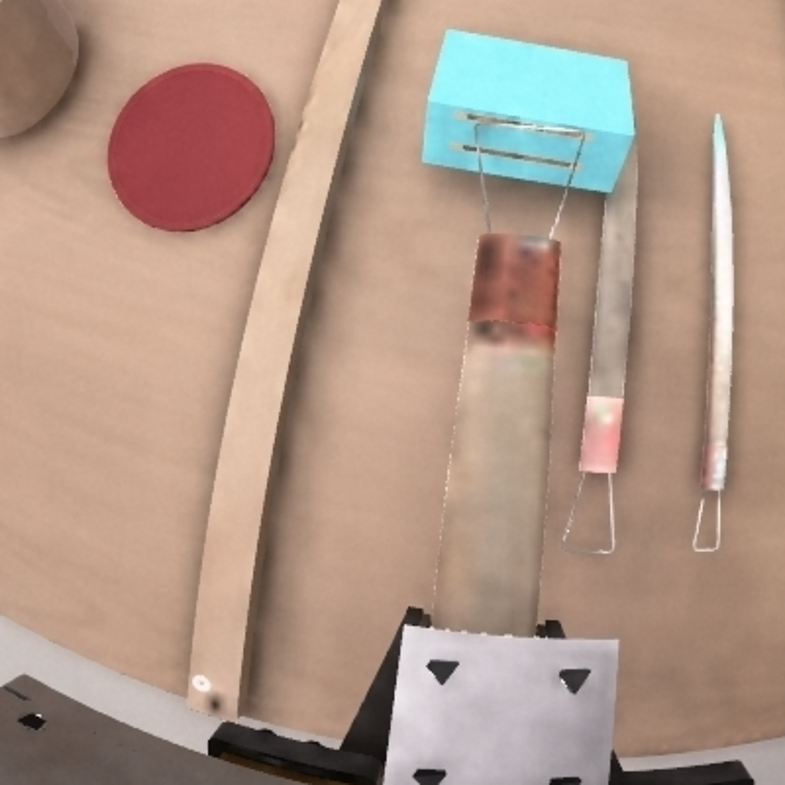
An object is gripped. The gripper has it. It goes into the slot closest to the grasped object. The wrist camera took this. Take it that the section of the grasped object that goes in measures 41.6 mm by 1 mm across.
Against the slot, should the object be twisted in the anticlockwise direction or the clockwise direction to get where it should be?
clockwise
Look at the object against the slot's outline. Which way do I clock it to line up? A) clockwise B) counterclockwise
A
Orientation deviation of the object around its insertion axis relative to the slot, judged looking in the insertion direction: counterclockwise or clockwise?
counterclockwise
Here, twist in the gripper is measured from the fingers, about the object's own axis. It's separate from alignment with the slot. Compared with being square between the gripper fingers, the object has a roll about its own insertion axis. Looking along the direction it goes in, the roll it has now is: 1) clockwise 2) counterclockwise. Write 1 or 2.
2
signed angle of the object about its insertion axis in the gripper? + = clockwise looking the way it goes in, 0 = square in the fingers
-2°
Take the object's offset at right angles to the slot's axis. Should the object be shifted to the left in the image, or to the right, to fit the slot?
It should be shifted to the left.
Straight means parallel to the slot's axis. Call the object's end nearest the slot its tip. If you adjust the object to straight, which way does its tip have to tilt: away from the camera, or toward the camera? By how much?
Away from the camera, 9 degrees
